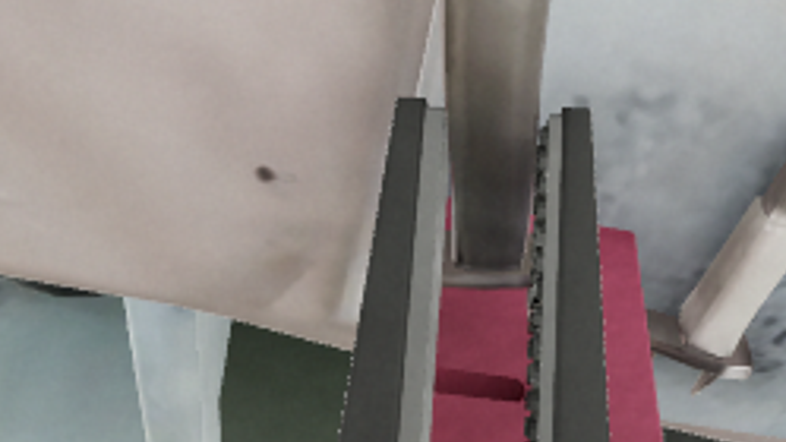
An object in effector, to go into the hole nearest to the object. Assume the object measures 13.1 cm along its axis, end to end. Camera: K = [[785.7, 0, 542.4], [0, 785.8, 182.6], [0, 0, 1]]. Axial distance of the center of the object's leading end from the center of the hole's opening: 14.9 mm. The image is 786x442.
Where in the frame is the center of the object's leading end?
(481,319)
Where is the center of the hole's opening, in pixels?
(466,384)
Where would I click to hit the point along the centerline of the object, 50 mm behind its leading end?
(484,207)
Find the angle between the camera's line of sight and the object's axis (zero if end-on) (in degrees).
26°
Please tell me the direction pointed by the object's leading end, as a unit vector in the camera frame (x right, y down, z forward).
[-0.07, 0.58, 0.81]
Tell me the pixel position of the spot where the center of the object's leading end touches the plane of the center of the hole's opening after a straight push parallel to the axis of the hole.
(468,353)
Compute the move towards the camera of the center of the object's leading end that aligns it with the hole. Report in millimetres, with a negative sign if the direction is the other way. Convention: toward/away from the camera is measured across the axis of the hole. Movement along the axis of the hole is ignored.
8.8
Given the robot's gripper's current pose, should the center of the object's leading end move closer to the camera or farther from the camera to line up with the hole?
Closer
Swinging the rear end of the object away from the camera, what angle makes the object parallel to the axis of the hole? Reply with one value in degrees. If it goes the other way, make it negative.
14
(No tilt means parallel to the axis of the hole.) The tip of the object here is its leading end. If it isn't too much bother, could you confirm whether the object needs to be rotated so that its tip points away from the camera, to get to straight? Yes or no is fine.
No
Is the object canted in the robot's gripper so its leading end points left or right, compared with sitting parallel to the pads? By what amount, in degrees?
0°
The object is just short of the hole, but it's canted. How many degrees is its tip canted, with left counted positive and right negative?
-8°
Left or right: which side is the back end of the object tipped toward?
Left
